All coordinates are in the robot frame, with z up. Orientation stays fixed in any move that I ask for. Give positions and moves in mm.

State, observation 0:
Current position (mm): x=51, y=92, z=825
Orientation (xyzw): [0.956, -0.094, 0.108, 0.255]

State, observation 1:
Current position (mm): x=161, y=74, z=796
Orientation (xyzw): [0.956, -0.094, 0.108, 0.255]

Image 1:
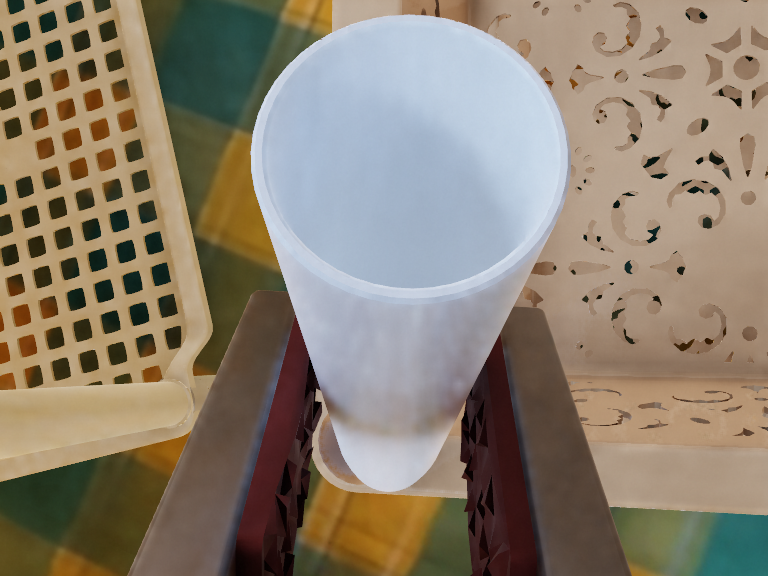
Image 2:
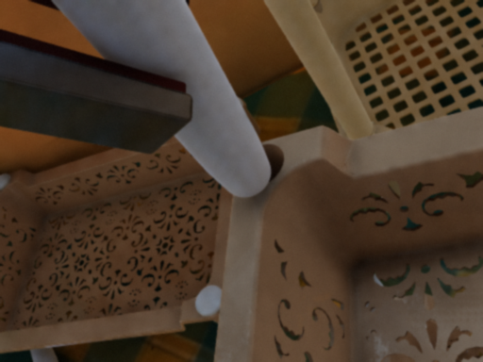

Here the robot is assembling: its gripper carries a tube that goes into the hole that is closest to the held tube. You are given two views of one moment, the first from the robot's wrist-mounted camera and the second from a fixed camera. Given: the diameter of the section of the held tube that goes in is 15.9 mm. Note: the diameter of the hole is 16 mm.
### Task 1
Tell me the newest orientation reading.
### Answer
[0.956, -0.094, 0.108, 0.255]

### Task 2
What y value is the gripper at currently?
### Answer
74

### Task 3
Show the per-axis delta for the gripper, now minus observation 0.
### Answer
x=110, y=-18, z=-29

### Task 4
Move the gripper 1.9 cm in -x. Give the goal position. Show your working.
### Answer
Now at x=161, y=74, z=796
Move by x=-19, y=0, z=0
x: 161 - 19 = 142
y: 74 + 0 = 74
z: 796 + 0 = 796
Answer: x=142, y=74, z=796
